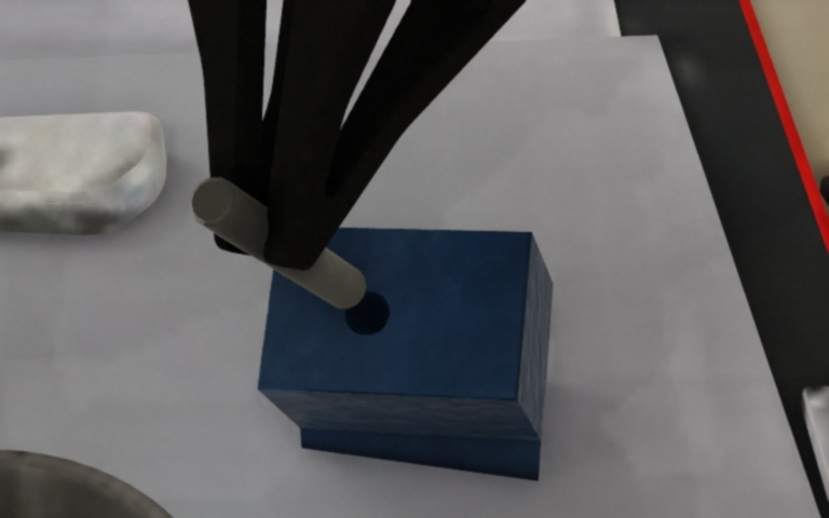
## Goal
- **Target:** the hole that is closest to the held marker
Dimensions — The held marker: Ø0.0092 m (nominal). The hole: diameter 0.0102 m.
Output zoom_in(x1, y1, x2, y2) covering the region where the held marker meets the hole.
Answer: zoom_in(280, 220, 440, 380)
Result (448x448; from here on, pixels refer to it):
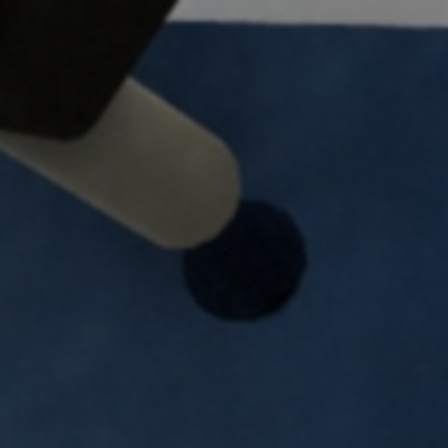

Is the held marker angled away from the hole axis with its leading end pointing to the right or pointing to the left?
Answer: Right

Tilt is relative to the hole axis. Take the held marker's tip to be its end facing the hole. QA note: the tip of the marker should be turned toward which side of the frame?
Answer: Left

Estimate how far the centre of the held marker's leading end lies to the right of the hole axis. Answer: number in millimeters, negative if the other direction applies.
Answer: +1

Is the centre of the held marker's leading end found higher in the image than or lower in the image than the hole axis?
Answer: Lower

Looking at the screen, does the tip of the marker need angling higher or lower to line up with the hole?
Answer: Lower

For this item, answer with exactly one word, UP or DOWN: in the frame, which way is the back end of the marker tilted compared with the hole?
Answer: DOWN

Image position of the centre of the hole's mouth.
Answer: [244, 260]

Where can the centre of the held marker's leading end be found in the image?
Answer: [188, 192]

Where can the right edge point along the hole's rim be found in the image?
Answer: [307, 256]

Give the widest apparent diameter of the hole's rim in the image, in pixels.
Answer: 128

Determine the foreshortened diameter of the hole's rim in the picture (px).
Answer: 117

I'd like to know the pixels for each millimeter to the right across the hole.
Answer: 12.4

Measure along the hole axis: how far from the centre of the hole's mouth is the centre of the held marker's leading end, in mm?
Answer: 21 mm

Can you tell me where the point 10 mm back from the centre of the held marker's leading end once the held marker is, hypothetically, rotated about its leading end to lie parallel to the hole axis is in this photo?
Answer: [155, 148]

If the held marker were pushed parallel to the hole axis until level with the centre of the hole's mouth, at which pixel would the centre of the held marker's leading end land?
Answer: [252, 276]

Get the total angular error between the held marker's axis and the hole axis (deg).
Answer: 9
